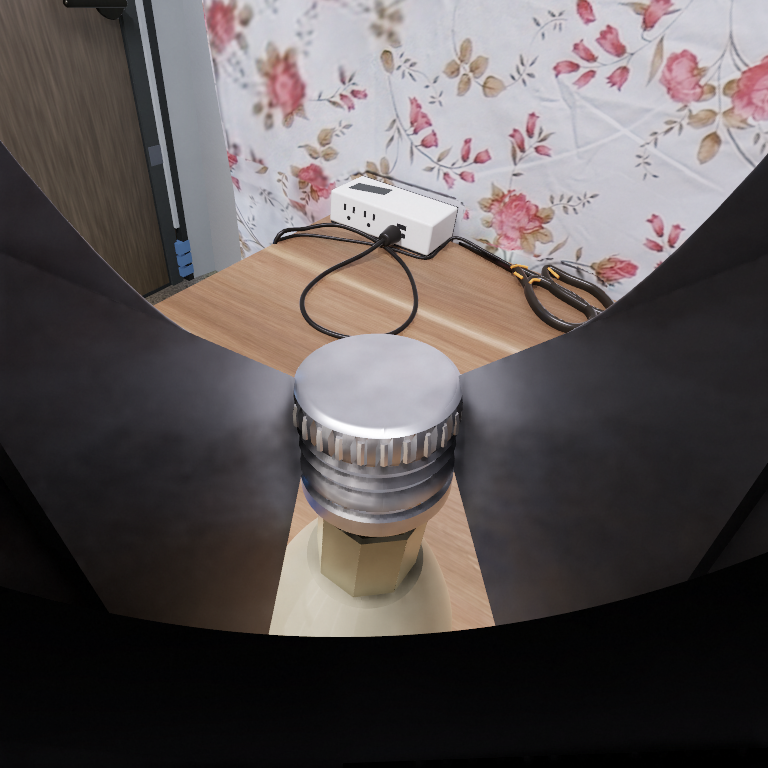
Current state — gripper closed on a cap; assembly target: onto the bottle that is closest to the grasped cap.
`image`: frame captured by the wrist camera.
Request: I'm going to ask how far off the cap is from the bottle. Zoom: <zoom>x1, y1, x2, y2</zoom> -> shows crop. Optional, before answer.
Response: <zoom>230, 300, 530, 600</zoom>
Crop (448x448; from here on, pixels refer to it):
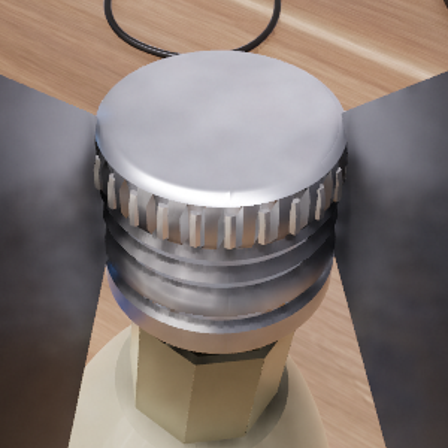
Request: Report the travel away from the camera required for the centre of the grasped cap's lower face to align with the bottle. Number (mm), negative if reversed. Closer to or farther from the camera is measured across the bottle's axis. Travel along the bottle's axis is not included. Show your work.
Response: Leading end at (219, 264), bottle at (216, 291)
Gap along the axis ≈ 11.3 mm
Pushed straight on, it lands at (212, 308)
Its miss has a component of 18.0 px nearer to the camera
Scale that way ≈ 5.13 px/mm
Offset = 18.0 / 5.13 = 3.5 mm
Final answer: 3.5
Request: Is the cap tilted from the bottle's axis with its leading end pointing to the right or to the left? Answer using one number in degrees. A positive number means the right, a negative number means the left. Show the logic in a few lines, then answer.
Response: Leading end at (219, 264)
20 mm back along its center line: (220, 164)
If it were straight, that would be at (234, 171)
The difference has a component of 14.5 px to the left
At about 7.48 px/mm, that's 14.5 / 7.48 = 1.9 mm
Its back end leans asin(1.9 / 20) = 5° that way, so its leading end points to the right
Final answer: 5
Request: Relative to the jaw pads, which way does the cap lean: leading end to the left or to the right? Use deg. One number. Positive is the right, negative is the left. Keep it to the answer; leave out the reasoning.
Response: -1
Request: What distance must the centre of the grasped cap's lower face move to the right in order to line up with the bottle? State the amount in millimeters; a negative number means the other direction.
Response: 0.2
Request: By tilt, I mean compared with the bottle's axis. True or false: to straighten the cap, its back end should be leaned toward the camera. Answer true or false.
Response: true
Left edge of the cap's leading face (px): (111, 254)
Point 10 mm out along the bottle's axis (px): (222, 252)
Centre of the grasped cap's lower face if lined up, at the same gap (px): (223, 247)
